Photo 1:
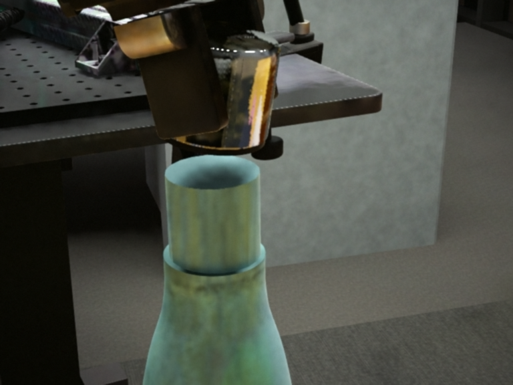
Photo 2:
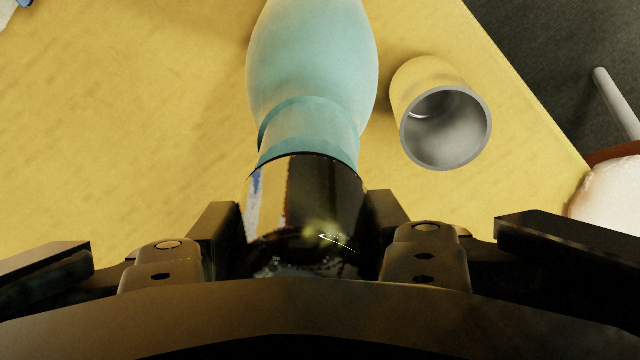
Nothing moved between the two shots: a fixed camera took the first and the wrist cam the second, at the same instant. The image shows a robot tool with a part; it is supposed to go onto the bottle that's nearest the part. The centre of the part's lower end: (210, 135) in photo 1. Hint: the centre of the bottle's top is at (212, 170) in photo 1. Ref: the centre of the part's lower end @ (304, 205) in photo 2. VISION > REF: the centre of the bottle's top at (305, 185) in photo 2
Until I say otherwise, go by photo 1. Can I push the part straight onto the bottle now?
Not yet. Tilt the part's back end 7 deg left and 3 deg away from the camera, pivoting on its leading end. Then push it straight on.
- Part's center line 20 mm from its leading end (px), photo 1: (217, 77)
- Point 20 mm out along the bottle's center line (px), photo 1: (211, 113)
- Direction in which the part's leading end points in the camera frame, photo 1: [-0.12, 0.90, 0.42]
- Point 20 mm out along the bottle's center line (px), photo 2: (303, 219)
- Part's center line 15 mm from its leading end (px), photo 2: (303, 240)
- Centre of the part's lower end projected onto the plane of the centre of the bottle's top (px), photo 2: (305, 184)
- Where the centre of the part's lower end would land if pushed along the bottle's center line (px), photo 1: (211, 170)
